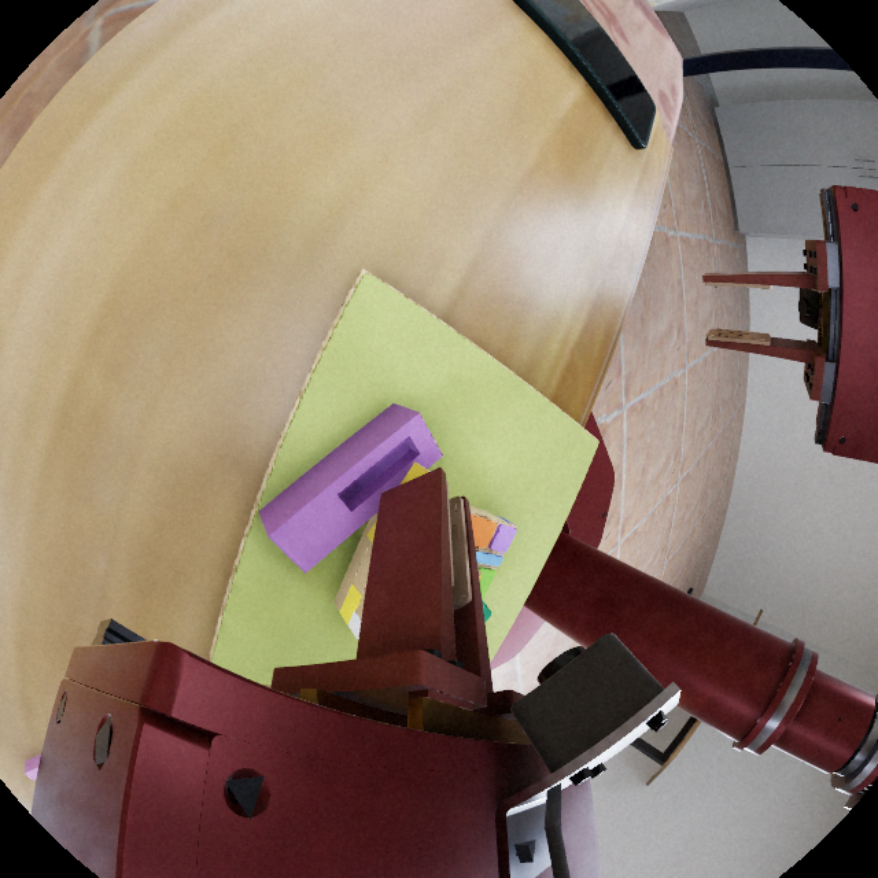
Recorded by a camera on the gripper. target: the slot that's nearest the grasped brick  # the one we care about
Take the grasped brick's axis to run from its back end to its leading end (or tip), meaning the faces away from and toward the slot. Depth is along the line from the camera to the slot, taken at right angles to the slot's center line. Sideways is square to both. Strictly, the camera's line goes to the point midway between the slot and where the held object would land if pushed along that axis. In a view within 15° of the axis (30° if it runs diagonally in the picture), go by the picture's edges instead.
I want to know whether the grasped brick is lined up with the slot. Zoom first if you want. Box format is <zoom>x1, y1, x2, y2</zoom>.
<zoom>280, 380, 510, 610</zoom>
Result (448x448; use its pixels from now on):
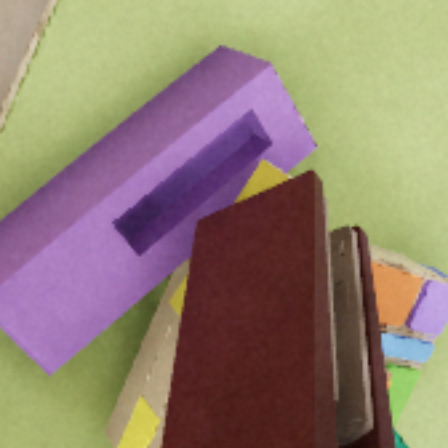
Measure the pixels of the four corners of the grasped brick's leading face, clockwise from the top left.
(262, 158), (291, 177), (200, 315), (169, 302)
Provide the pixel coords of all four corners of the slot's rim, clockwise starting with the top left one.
(111, 223), (251, 108), (273, 143), (139, 256)
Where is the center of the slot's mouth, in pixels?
(195, 182)
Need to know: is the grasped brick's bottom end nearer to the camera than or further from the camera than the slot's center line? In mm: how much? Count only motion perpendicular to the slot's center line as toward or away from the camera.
11.4 mm further
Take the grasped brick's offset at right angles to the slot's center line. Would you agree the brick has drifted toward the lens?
No
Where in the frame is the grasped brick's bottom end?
(230, 239)
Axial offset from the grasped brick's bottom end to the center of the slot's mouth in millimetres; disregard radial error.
3.6 mm
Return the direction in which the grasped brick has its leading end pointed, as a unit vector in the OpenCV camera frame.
[-0.51, -0.28, 0.81]
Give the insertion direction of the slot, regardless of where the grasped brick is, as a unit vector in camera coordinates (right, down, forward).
[-0.55, -0.23, 0.80]
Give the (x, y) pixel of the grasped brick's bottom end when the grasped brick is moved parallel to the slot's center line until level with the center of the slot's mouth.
(221, 232)
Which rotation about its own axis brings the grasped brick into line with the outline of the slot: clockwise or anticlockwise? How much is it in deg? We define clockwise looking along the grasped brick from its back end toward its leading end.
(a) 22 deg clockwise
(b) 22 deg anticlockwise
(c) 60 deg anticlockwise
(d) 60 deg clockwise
a
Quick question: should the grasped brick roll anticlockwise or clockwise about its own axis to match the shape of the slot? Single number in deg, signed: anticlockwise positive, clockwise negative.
-22
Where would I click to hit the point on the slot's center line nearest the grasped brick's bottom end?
(204, 188)
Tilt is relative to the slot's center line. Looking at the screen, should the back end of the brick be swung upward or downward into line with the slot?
upward
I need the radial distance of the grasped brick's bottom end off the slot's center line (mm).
12.3
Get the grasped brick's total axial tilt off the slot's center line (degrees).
4
